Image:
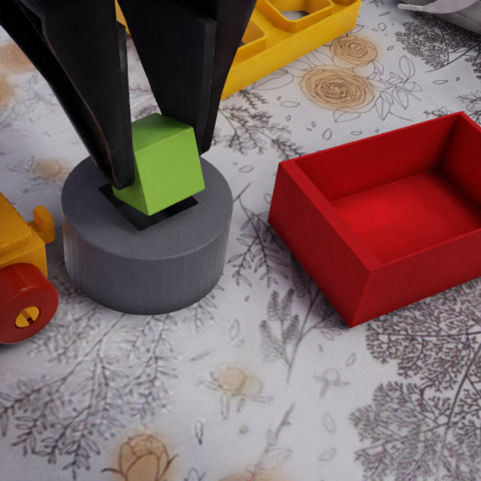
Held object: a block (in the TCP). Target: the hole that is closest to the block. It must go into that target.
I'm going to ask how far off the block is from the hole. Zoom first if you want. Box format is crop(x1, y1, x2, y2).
crop(30, 70, 230, 270)
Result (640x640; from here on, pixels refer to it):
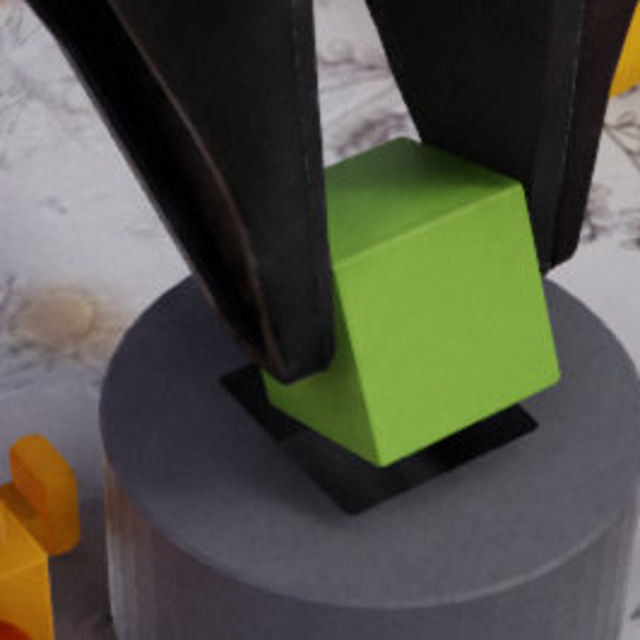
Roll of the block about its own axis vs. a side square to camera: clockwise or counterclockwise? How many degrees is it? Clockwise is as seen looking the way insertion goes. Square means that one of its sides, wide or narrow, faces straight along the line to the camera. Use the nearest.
Counterclockwise, 27.2°
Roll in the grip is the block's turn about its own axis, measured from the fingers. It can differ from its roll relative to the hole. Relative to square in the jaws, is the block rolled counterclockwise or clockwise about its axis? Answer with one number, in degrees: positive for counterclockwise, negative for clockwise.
-1.2
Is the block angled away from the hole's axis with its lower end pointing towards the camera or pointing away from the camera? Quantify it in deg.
Towards, 15.8°
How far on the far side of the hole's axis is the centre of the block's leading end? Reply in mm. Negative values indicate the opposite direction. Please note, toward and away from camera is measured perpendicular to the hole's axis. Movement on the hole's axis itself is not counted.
-4.6
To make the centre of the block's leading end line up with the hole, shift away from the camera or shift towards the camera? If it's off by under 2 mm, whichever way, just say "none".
Away
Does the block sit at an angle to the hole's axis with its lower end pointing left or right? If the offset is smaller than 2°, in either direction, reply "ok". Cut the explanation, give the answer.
Right
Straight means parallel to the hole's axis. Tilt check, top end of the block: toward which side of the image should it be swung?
Right
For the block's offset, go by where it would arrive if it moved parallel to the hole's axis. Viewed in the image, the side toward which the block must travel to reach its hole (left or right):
Left
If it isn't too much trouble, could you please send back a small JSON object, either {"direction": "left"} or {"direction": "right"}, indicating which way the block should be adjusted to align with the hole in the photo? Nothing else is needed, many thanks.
{"direction": "left"}
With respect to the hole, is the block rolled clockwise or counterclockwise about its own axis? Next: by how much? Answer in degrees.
Clockwise, 1.5°
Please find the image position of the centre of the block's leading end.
(414, 394)
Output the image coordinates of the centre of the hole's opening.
(378, 402)
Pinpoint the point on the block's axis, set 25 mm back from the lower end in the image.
(368, 194)
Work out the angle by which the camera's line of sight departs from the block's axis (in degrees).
63.8°
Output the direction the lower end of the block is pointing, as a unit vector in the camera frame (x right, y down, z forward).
[0.15, 0.85, 0.51]
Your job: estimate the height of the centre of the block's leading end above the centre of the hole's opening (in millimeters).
5.8 mm
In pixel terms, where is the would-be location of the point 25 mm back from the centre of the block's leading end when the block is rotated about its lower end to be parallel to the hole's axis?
(424, 224)
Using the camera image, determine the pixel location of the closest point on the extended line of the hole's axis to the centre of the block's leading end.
(380, 366)
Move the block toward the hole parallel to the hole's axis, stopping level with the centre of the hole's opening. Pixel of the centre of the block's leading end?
(412, 431)
